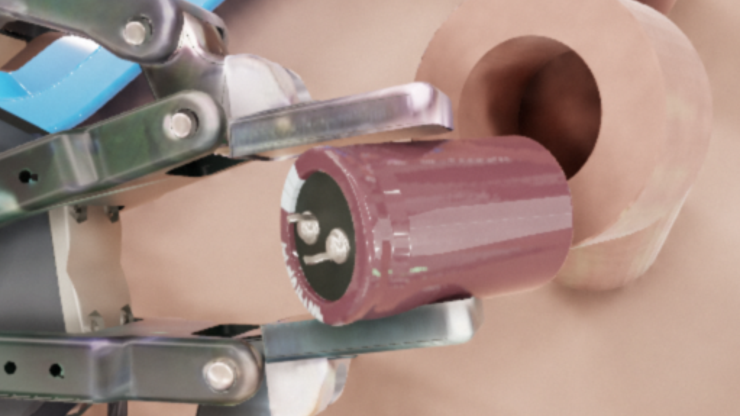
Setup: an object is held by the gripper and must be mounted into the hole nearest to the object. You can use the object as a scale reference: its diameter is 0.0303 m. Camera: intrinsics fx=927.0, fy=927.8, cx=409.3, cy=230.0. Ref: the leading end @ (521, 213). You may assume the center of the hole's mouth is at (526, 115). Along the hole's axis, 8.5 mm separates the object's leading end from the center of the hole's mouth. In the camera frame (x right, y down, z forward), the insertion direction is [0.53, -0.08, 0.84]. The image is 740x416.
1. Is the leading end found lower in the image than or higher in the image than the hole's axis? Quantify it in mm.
lower, 19 mm
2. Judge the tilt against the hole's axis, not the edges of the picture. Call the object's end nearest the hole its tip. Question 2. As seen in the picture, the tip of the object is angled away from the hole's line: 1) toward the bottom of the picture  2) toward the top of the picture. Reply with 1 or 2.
2
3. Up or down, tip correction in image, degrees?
Down 2°
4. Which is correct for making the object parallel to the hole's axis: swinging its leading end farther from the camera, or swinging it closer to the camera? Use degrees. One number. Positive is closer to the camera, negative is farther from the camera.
-23
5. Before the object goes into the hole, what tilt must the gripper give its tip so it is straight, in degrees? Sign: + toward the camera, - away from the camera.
-23°
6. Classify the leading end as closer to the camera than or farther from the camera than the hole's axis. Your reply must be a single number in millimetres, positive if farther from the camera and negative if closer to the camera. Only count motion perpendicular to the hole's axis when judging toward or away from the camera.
-2
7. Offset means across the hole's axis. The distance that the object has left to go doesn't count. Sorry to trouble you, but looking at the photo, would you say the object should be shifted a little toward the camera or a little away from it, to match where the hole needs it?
away
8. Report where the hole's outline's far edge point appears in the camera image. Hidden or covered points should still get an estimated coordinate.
(457, 119)
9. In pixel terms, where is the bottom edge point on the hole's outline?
(528, 194)
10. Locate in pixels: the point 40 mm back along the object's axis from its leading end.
(346, 233)
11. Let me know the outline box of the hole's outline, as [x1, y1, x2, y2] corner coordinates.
[458, 35, 601, 193]
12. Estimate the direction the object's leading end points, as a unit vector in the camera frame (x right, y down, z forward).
[0.82, -0.10, 0.57]
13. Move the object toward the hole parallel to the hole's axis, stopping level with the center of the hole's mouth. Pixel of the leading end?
(539, 210)
